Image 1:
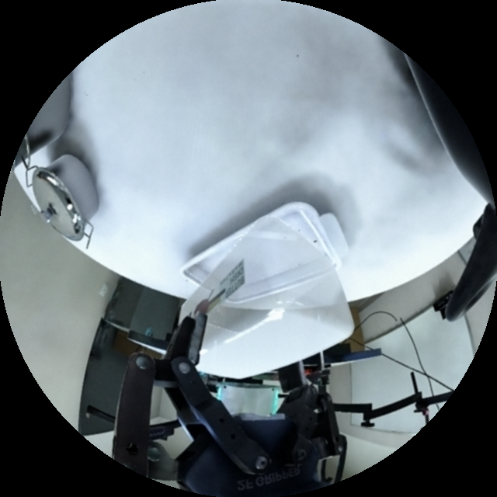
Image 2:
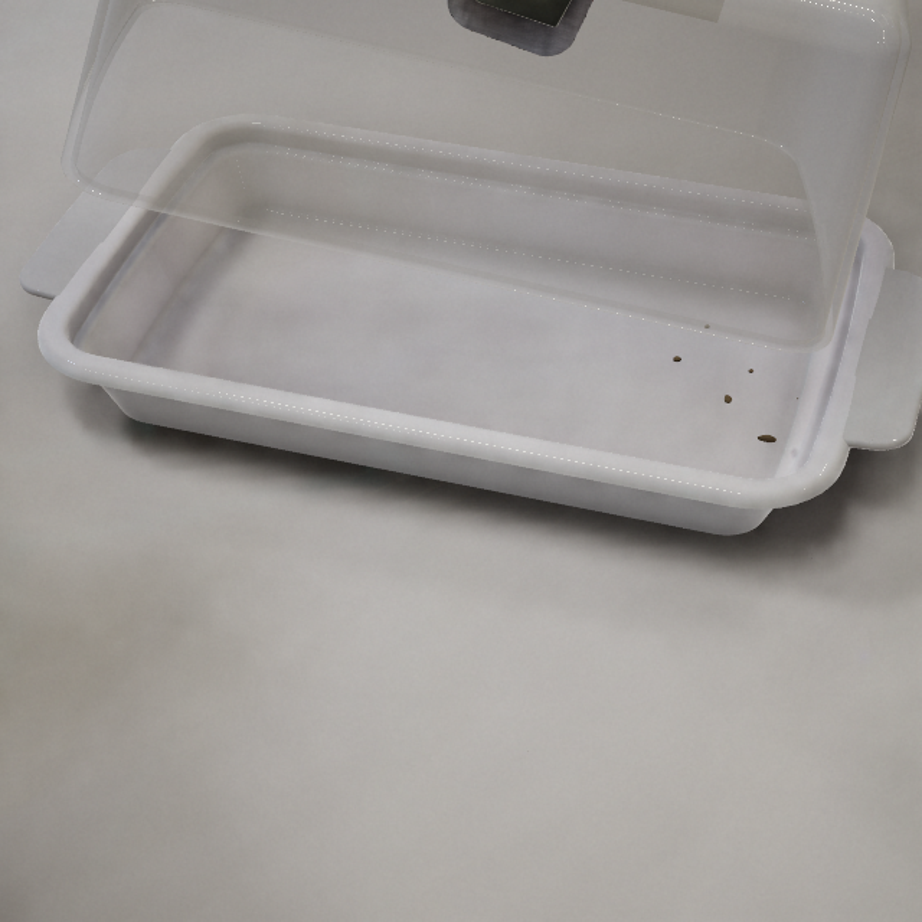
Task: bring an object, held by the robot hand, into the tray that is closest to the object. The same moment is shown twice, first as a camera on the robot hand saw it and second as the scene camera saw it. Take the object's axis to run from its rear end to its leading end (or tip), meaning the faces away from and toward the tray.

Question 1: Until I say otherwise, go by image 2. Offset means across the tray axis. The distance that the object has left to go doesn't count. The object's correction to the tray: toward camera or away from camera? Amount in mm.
Toward camera, 3.3 mm.

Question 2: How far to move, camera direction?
3.3 mm toward the camera.

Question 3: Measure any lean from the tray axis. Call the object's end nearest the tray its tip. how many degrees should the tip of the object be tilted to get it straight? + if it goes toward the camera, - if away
-4°

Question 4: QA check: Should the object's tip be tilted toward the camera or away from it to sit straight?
The tip should be tilted 4° away from the camera.

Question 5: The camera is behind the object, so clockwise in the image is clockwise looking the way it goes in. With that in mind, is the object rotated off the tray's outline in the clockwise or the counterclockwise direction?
It's rotated off in the counterclockwise direction.

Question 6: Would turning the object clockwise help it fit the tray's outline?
Yes.

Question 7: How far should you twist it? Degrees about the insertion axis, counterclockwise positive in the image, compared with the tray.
-13

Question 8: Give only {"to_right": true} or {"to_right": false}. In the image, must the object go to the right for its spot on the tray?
{"to_right": true}

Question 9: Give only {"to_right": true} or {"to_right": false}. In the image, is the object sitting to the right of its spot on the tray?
{"to_right": false}

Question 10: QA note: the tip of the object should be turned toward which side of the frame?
Right
